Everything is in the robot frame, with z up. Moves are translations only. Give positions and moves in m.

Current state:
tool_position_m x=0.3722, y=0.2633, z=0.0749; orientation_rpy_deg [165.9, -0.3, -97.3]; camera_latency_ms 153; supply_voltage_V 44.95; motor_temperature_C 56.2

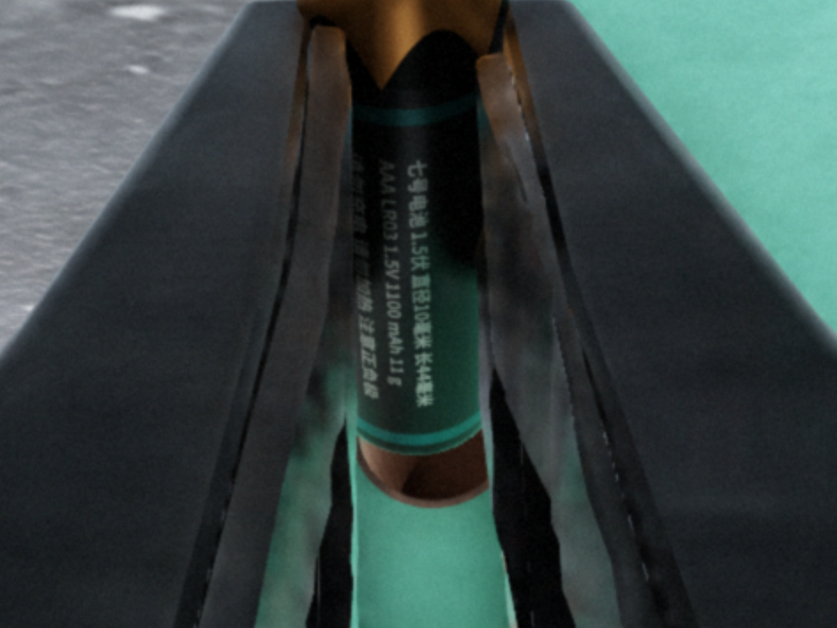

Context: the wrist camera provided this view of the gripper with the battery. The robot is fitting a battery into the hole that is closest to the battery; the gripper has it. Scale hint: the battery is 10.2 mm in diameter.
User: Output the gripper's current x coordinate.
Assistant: 0.3722
